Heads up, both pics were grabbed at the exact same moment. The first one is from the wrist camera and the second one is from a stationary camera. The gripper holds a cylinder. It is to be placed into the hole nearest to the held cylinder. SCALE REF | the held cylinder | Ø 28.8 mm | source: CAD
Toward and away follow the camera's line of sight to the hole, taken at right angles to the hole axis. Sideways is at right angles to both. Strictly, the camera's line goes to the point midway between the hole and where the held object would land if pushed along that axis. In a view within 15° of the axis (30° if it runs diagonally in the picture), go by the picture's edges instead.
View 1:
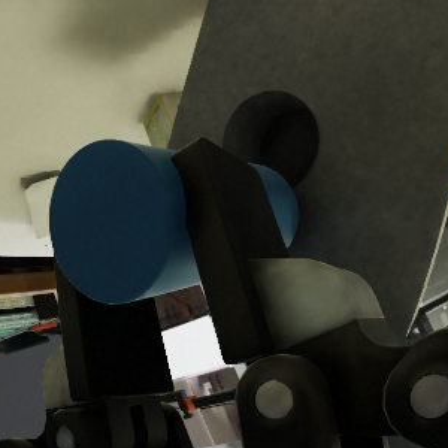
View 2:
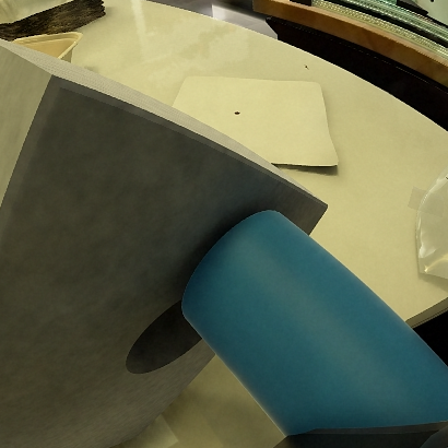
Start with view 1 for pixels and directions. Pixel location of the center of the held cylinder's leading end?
(250, 215)
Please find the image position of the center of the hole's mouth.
(268, 141)
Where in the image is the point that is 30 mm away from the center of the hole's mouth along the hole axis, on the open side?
(215, 123)
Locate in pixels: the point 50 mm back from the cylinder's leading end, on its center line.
(135, 221)
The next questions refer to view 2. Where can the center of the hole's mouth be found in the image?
(180, 332)
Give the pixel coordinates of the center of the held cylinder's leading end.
(236, 268)
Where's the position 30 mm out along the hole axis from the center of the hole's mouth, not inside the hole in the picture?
(262, 433)
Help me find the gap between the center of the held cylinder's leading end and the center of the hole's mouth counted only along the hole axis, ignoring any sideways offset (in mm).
2.2 mm
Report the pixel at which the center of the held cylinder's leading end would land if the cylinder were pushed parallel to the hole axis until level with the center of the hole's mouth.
(229, 262)
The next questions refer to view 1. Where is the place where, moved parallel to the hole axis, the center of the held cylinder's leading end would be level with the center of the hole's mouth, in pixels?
(253, 215)
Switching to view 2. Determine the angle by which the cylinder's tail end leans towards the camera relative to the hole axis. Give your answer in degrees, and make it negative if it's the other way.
2
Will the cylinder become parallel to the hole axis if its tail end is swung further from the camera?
yes
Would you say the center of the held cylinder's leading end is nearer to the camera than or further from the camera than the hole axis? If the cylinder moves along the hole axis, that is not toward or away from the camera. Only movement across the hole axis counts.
nearer
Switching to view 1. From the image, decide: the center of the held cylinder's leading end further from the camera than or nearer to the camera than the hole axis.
further
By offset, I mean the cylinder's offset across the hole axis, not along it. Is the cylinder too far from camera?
Yes
